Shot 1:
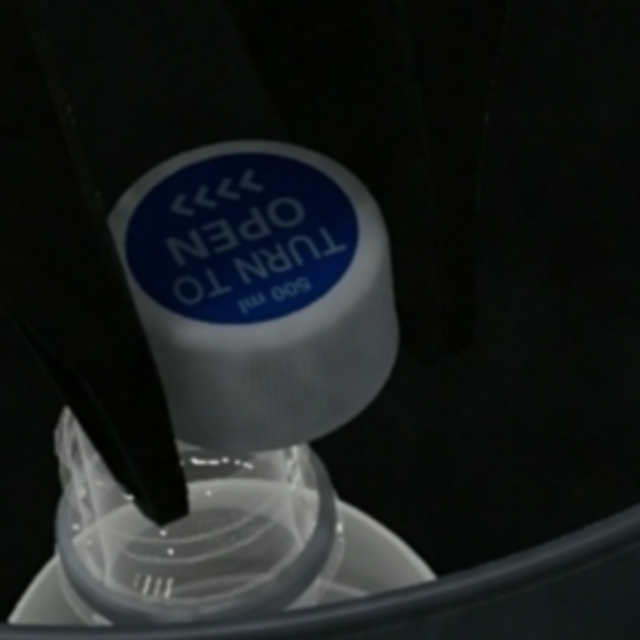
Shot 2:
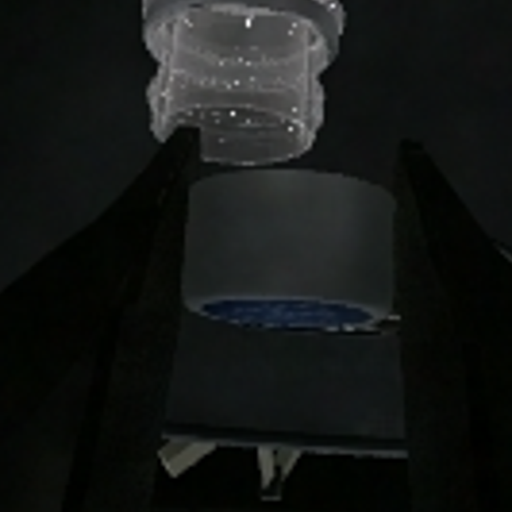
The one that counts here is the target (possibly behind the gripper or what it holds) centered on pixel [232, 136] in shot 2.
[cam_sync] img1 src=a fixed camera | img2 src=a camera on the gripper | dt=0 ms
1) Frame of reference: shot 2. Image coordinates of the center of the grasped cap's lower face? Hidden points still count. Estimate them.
(290, 199)

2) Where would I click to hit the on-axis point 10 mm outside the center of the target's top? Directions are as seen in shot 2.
(227, 200)

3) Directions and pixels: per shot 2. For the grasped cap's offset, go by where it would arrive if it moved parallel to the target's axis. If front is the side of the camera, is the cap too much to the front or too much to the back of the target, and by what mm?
Too much to the back, 2.7 mm.

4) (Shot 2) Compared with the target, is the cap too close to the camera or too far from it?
Too far

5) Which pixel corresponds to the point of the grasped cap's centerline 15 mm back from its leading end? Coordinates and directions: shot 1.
(242, 247)

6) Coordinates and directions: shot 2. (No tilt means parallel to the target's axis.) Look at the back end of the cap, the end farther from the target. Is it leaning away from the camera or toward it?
Away

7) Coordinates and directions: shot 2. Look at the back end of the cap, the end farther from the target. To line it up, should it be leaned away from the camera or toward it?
Toward it

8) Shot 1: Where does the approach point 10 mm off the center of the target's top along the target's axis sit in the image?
(163, 351)

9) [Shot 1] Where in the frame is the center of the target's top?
(175, 416)

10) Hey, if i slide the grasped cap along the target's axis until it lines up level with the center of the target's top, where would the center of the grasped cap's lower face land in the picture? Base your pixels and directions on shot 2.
(293, 147)

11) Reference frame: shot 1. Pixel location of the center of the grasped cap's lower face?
(253, 342)

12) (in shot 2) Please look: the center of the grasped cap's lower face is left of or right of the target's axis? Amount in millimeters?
Right, 9.3 mm

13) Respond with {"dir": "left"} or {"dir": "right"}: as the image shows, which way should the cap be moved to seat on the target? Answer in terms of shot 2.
{"dir": "left"}

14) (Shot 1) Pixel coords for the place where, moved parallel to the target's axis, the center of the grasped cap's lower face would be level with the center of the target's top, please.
(262, 395)

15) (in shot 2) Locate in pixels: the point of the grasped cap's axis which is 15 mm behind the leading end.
(286, 302)

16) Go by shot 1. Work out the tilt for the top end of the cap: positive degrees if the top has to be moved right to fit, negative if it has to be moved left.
-2°
